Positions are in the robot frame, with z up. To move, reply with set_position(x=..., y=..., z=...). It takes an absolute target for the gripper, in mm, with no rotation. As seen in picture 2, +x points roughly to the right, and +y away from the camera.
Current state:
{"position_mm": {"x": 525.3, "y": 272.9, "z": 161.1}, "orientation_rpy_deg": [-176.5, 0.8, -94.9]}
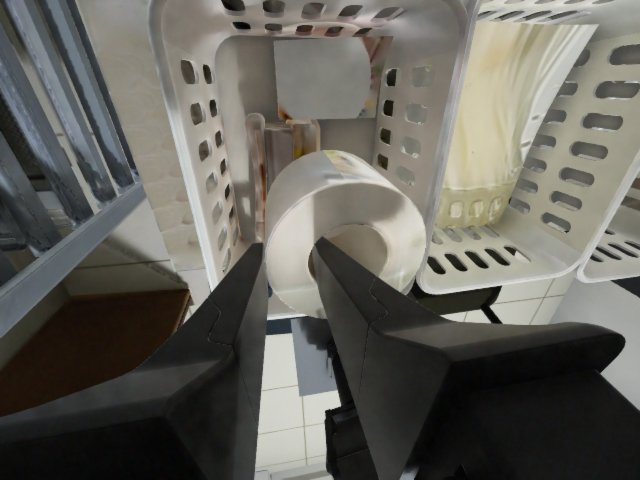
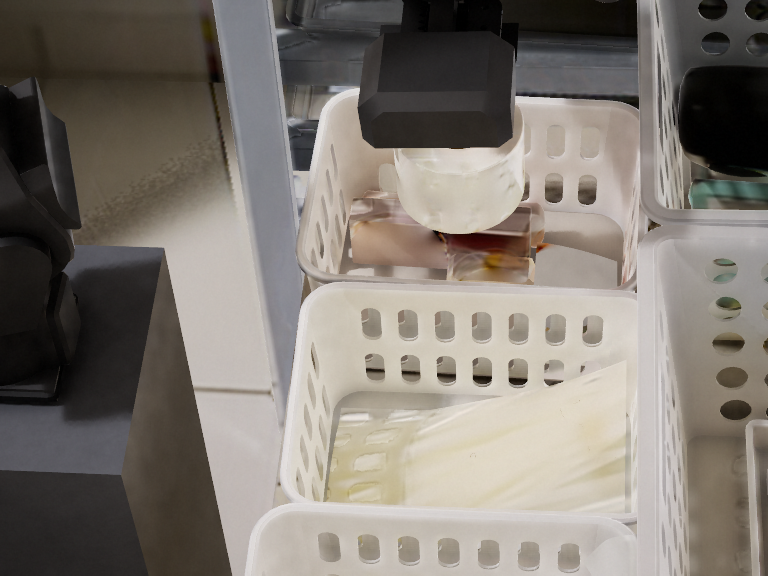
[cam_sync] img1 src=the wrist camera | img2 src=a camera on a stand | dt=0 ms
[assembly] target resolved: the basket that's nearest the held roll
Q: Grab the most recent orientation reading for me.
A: [-176.5, 0.8, -94.9]
